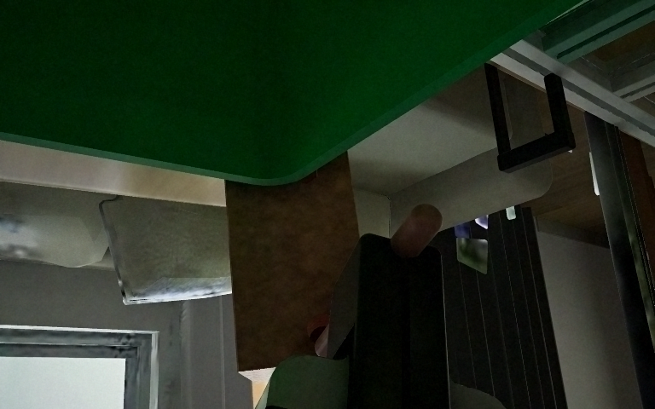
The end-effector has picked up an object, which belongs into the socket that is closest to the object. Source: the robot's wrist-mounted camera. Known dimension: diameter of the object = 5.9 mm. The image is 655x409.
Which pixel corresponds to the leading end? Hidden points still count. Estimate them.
(324, 350)
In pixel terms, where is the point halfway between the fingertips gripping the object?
(383, 268)
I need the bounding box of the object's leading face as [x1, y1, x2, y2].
[312, 339, 334, 361]
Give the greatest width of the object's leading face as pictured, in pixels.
23
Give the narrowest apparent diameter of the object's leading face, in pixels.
20
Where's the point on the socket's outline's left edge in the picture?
(307, 329)
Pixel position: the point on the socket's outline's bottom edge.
(323, 345)
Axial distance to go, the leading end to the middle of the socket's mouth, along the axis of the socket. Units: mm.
Hard to tell from nearly end-on: about 0 to 10 mm. A side view would settle it.
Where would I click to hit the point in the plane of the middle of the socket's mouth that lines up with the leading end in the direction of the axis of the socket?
(324, 350)
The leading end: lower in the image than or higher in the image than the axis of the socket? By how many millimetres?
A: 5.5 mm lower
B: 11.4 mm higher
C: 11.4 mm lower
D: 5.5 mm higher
A
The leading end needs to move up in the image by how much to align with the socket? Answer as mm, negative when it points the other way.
5.5
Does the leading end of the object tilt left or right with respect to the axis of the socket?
Left
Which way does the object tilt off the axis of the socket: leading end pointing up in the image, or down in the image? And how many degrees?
14° down
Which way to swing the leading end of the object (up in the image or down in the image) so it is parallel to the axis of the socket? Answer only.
Up
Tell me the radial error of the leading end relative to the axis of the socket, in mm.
5.5
